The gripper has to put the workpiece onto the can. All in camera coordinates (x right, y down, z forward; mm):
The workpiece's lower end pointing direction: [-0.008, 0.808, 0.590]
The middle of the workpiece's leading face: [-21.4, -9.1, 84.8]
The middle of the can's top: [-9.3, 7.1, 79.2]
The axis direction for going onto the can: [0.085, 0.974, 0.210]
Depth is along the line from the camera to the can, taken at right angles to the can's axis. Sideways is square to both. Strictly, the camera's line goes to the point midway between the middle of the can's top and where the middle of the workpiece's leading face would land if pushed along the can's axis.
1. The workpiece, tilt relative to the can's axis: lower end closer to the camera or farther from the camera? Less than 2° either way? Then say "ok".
farther
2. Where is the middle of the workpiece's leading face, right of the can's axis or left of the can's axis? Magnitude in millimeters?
8.8 mm left
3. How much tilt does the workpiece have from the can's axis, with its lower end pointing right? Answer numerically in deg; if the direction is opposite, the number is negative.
-0.1
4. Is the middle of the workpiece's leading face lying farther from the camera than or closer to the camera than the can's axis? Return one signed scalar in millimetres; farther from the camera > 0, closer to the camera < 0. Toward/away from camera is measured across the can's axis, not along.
10.9
